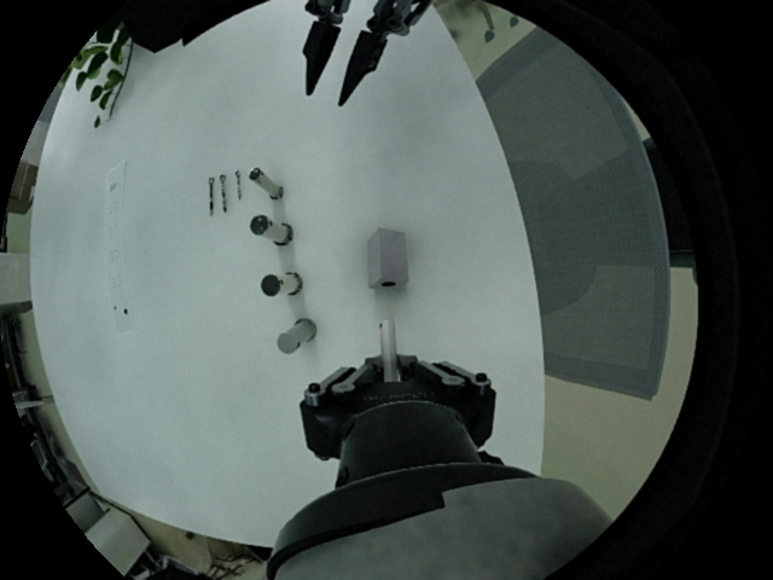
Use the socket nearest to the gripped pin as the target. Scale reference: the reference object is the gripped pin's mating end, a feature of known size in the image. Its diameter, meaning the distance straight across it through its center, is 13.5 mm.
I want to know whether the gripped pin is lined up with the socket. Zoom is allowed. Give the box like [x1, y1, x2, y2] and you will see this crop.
[300, 250, 450, 400]
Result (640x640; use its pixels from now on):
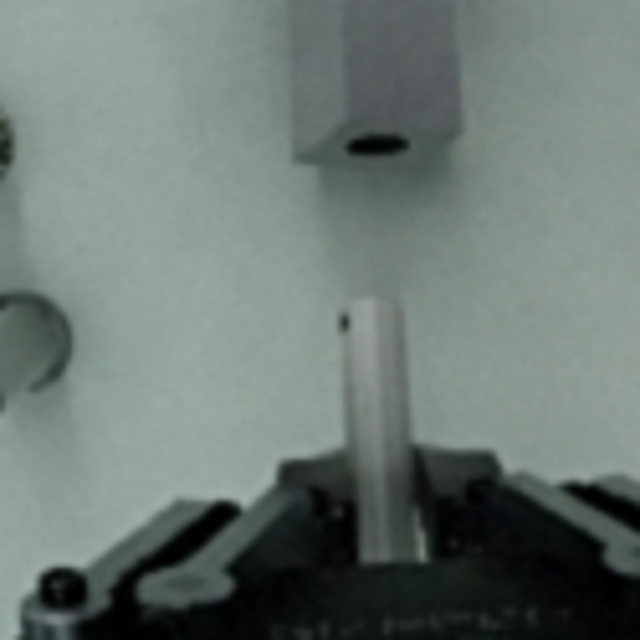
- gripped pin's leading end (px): [371, 308]
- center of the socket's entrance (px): [377, 145]
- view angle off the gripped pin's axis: 69°
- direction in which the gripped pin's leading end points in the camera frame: [-0.05, -0.88, 0.47]
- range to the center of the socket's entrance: 24.5 cm
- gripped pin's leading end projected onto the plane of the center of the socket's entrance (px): [364, 153]
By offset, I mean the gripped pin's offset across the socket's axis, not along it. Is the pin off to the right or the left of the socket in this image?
The left
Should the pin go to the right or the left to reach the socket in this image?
The right
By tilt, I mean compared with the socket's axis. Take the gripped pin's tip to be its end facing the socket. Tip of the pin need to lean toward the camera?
Yes
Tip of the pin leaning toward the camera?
No
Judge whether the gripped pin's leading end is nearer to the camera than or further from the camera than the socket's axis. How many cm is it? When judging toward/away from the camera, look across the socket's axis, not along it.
Unclear from this view: somewhere between 0.10 cm further and 1.60 cm further. A closer look or another angle would help.
